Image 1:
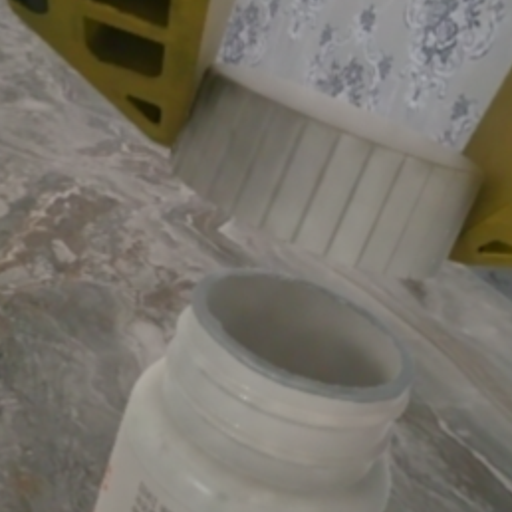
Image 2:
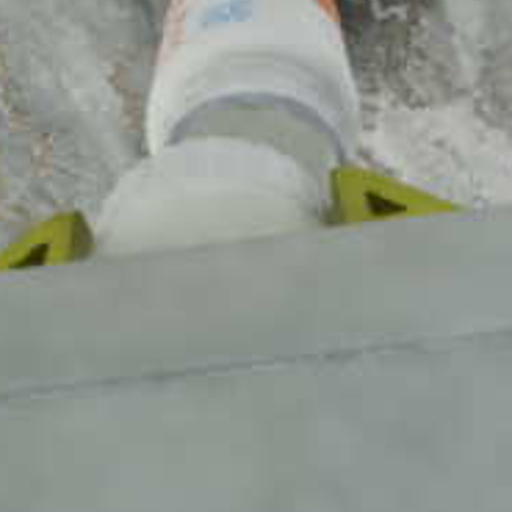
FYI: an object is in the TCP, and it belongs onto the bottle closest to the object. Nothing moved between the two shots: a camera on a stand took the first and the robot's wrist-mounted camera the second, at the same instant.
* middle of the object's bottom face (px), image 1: (301, 210)
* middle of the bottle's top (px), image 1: (303, 324)
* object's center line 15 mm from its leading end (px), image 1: (343, 114)
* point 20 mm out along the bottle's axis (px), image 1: (349, 209)
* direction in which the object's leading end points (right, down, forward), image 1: [-0.34, 0.90, 0.26]
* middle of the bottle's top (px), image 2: (253, 181)
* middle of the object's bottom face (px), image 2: (217, 252)
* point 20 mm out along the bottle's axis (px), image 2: (254, 241)
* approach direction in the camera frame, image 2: [0.02, -0.54, 0.84]
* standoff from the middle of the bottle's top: 18.3 mm
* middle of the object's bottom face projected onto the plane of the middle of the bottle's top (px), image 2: (219, 196)
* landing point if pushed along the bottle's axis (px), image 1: (260, 317)
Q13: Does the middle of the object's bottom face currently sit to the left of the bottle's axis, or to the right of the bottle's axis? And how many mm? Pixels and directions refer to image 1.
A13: left, 6.3 mm
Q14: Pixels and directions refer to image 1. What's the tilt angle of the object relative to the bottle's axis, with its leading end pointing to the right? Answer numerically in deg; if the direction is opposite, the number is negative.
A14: -3
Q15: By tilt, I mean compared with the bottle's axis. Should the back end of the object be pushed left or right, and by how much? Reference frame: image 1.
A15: Left, 3°
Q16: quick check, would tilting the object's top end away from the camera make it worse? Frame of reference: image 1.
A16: yes
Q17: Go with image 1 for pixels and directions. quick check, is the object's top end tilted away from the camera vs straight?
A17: yes
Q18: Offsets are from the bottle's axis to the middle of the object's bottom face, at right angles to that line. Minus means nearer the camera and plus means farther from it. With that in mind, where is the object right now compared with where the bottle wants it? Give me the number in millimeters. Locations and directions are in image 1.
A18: -3.2 mm
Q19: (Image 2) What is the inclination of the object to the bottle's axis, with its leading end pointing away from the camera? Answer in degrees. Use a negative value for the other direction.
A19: 7
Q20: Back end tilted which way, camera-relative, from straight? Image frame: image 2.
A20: Toward the camera.
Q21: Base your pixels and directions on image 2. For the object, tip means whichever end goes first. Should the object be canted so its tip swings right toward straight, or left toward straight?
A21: Right
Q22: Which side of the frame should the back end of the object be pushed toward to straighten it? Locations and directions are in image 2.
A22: Left
